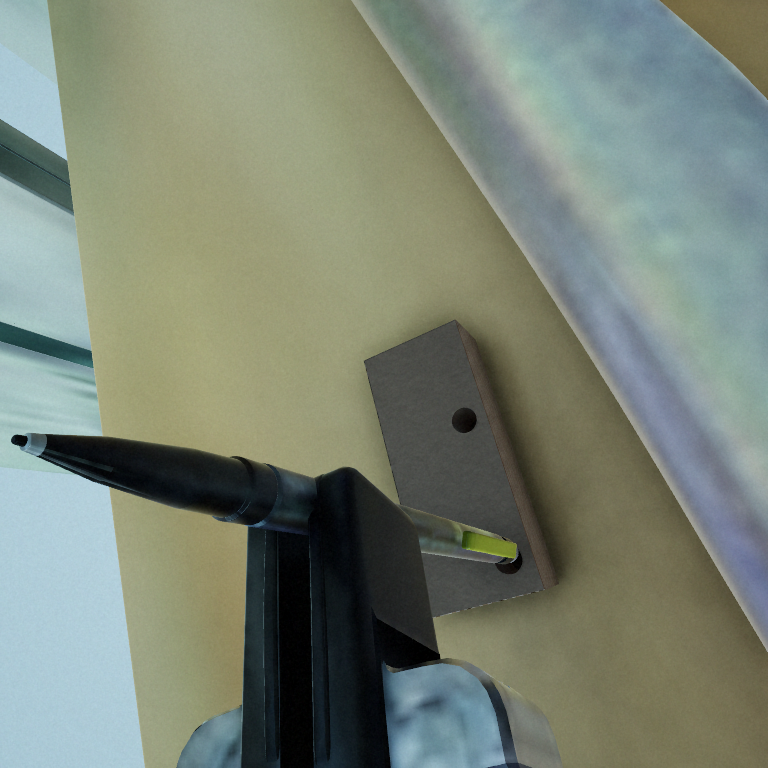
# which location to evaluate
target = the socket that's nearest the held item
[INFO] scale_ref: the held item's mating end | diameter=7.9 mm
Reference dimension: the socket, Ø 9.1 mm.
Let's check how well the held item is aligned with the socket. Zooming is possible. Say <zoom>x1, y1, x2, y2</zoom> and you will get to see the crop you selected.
<zoom>480, 510, 580, 610</zoom>
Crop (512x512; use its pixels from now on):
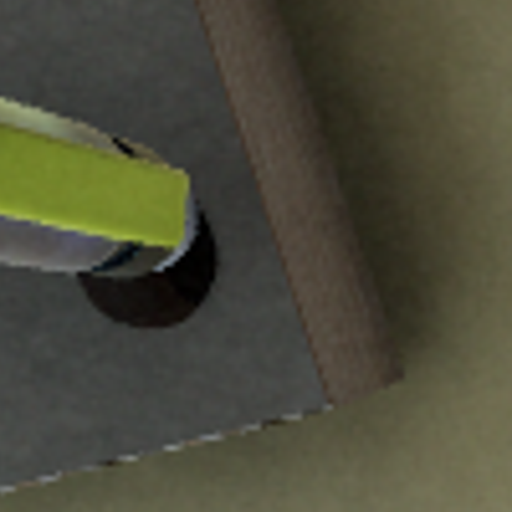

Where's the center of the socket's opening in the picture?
(143, 252)

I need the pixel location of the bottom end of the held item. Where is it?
(145, 215)

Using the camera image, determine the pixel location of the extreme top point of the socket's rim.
(139, 175)

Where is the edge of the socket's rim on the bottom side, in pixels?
(147, 330)

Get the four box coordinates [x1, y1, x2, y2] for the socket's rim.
[71, 176, 217, 329]

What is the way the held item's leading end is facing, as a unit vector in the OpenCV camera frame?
[0.45, 0.31, 0.84]

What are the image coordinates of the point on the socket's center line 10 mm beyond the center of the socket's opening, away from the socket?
(100, 258)

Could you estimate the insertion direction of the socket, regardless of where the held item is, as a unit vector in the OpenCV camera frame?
[0.44, 0.24, 0.86]

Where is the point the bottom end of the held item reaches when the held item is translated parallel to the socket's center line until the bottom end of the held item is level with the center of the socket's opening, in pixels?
(180, 211)

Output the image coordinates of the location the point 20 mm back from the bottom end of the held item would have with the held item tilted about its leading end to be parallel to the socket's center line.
(50, 223)

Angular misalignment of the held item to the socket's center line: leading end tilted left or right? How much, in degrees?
right, 0.6 deg

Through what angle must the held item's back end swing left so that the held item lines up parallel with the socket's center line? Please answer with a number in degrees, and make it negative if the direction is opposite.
-0.6

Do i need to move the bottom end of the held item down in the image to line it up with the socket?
yes

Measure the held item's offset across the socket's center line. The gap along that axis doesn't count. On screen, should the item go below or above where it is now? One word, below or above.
below

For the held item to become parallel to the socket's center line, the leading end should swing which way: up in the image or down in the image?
up

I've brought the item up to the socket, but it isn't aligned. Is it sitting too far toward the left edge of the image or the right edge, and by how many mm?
The right edge, 2 mm

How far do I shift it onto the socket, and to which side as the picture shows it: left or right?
2 mm to the left

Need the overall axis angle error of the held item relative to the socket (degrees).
4.7 deg
